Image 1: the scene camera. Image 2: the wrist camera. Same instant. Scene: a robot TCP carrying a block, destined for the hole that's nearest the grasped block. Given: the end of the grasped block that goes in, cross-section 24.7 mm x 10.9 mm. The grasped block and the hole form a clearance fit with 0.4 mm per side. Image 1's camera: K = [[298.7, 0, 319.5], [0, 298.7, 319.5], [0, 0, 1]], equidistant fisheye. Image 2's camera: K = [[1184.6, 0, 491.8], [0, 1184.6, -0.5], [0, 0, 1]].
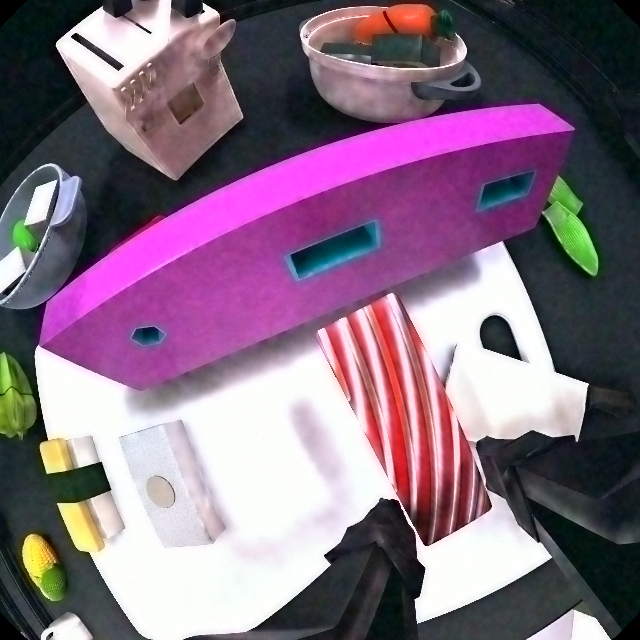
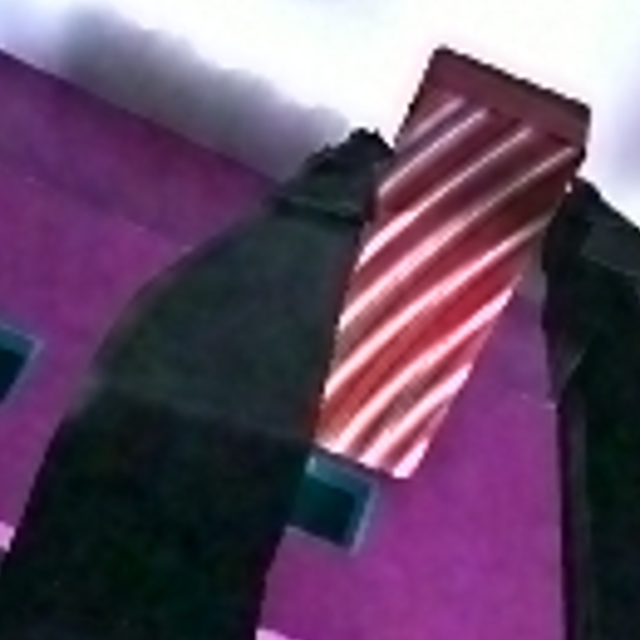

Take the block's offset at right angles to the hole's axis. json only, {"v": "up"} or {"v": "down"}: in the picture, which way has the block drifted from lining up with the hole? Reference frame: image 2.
{"v": "up"}
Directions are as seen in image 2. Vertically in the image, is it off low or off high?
High
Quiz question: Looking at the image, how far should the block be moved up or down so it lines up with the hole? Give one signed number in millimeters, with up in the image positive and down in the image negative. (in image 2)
-7 mm
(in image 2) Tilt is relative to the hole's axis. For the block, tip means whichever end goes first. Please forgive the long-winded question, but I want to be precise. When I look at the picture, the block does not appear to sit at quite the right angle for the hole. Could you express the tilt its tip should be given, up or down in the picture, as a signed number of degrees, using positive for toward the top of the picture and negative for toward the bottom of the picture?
+22.8°
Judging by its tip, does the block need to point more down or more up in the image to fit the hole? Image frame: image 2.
up
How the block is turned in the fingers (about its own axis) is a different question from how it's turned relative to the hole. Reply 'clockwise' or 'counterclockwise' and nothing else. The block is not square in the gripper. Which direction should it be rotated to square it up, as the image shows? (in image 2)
counterclockwise
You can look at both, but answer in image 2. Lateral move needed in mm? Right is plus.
-4 mm
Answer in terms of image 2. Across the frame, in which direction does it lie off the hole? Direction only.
right
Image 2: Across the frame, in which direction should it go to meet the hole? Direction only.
left
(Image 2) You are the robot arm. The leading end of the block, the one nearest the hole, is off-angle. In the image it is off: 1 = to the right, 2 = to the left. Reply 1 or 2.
2
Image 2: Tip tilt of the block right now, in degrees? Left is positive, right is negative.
+1.8°
